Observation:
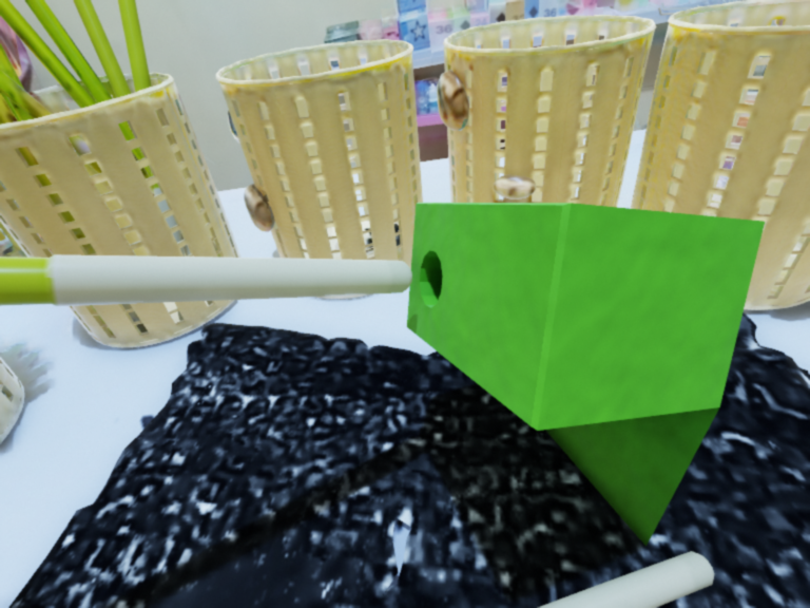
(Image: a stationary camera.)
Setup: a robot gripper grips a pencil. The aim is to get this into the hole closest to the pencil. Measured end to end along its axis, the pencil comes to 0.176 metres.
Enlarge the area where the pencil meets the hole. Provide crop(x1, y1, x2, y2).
crop(250, 170, 480, 400)
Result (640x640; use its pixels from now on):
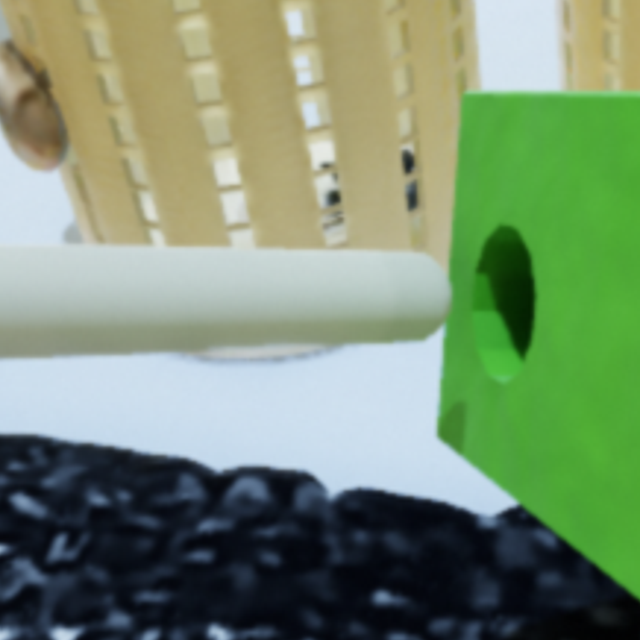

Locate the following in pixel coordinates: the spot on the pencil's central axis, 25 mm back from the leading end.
(140, 300)

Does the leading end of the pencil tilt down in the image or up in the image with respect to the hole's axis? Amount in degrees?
up, 1.5°

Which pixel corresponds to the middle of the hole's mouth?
(502, 303)

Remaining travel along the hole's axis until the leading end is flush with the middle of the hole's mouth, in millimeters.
4.4 mm

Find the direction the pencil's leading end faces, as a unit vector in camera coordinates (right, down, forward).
[0.84, -0.04, 0.54]

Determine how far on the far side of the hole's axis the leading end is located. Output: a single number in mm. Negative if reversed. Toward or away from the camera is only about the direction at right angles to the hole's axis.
+3.7

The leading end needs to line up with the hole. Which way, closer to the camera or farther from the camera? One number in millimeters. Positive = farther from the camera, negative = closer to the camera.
-3.7

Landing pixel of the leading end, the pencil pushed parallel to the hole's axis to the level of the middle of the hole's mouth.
(484, 297)

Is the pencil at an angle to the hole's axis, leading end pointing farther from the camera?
yes

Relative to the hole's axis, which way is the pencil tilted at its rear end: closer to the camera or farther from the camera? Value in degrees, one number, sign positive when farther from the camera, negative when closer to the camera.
-12.7
